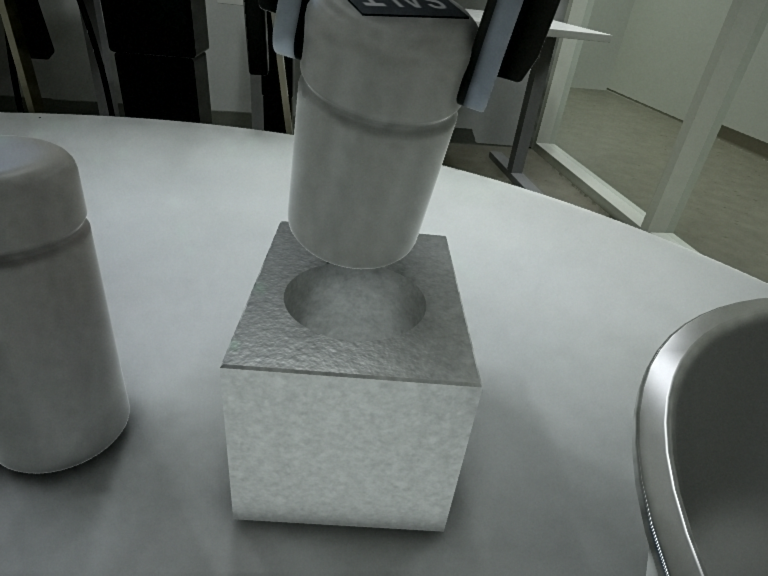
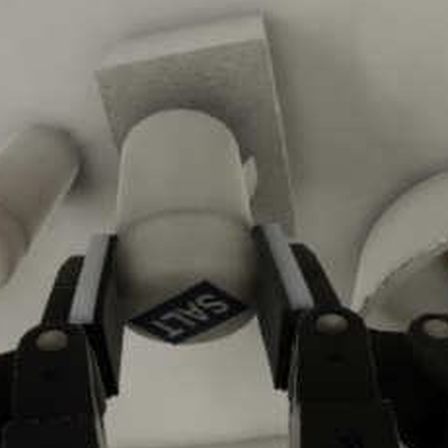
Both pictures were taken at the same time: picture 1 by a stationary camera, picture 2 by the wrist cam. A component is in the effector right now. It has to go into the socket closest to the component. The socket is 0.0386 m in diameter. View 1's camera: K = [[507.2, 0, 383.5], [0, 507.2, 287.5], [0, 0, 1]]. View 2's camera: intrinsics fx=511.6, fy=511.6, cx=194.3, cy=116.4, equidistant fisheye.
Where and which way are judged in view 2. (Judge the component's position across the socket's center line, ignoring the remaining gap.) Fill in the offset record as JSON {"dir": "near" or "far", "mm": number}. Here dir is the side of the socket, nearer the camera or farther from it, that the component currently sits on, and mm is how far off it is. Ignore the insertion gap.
{"dir": "near", "mm": 13.6}
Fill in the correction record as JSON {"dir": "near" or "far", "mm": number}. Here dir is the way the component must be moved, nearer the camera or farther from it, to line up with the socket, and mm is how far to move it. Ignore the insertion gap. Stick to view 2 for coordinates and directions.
{"dir": "far", "mm": 13.6}
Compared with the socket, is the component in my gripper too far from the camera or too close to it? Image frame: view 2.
It's too close to the camera.
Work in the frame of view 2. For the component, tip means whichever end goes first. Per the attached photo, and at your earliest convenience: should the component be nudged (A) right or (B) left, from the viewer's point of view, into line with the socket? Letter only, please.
A
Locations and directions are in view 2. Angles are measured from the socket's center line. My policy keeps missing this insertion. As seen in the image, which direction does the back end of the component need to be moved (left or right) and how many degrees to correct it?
Left, 12 degrees
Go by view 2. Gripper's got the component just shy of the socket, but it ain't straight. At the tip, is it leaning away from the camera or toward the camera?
Toward
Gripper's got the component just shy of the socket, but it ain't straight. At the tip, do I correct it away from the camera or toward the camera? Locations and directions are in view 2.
Away
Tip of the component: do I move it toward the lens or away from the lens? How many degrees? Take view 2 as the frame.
Away from the lens, 11°
